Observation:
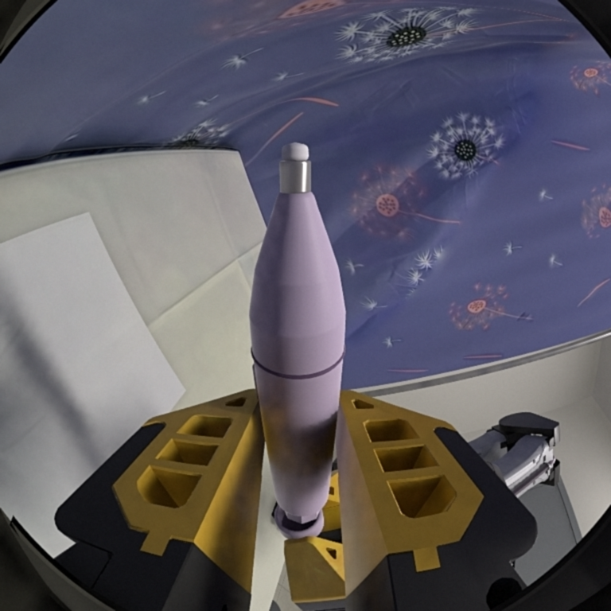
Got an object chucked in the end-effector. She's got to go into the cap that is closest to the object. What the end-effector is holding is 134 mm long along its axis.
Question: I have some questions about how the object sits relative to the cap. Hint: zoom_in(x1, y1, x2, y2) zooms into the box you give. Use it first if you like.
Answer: zoom_in(230, 430, 350, 550)
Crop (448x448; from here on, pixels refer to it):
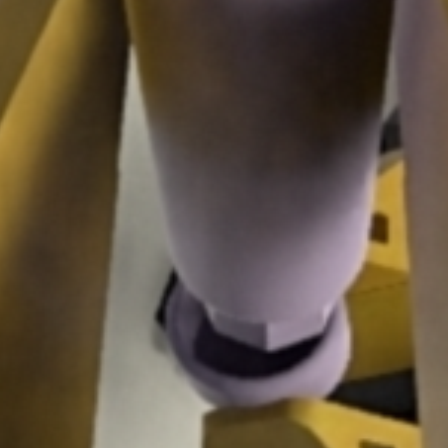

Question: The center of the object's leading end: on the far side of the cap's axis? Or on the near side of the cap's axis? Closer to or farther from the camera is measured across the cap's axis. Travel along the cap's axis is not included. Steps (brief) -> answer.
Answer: Leading end at [269, 288], cap at [253, 312]
Gap along the axis ≈ 1.8 mm
Pushed straight in, it lands at [271, 293]
Its miss has a component of 12.9 px to the far side
Scale that way ≈ 7.17 px/mm
Offset = 12.9 / 7.17 = 1.8 mm
So: Far side

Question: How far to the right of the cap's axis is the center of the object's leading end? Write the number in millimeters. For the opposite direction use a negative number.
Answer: +2.7

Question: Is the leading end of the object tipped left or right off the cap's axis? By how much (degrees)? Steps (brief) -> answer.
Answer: Leading end at [269, 288]
50 mm back along its center line: [262, 57]
If it were straight, that would be at [203, 48]
The difference has a component of 54.0 px right
At about 11.63 px/mm, that's 54.0 / 11.63 = 4.6 mm
Its tail end leans asin(4.6 / 50) = 5° that way, so its leading end points left
So: Left, 5°

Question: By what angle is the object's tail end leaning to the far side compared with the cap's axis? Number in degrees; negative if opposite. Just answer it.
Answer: -3

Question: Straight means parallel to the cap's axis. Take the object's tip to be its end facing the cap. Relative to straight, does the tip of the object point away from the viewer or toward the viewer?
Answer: away

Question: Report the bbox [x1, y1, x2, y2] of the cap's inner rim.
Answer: [176, 247, 331, 379]

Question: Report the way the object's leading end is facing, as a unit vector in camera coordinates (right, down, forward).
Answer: [0.00, 0.88, 0.48]

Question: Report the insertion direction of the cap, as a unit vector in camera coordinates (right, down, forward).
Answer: [0.11, 0.88, 0.46]
